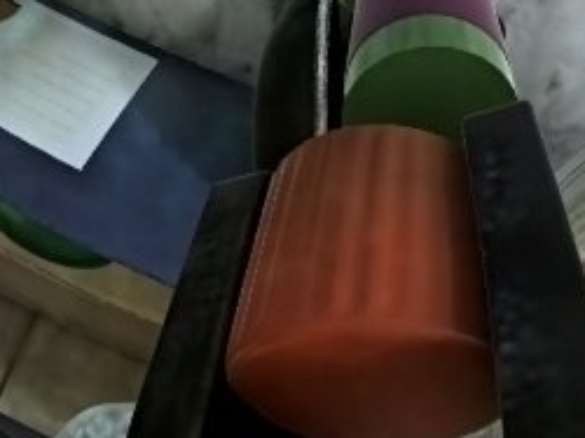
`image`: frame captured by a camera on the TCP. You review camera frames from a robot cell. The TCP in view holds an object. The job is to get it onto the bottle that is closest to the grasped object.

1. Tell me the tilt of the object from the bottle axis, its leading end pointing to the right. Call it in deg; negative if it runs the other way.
0.9
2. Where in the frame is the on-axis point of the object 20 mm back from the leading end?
(374, 385)
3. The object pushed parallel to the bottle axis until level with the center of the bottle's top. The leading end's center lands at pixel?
(385, 151)
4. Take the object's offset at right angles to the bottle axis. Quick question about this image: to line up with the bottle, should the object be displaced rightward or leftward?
It should be displaced rightward.
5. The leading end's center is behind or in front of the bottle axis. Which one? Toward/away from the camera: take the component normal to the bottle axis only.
behind
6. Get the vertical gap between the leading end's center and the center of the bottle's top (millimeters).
10 mm
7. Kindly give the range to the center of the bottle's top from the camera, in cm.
6.6 cm
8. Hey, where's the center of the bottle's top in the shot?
(431, 125)
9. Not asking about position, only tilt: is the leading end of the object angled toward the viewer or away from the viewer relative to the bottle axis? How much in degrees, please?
toward, 1.3°
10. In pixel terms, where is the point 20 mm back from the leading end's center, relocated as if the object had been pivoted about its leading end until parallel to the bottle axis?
(378, 383)
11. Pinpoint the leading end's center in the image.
(383, 212)
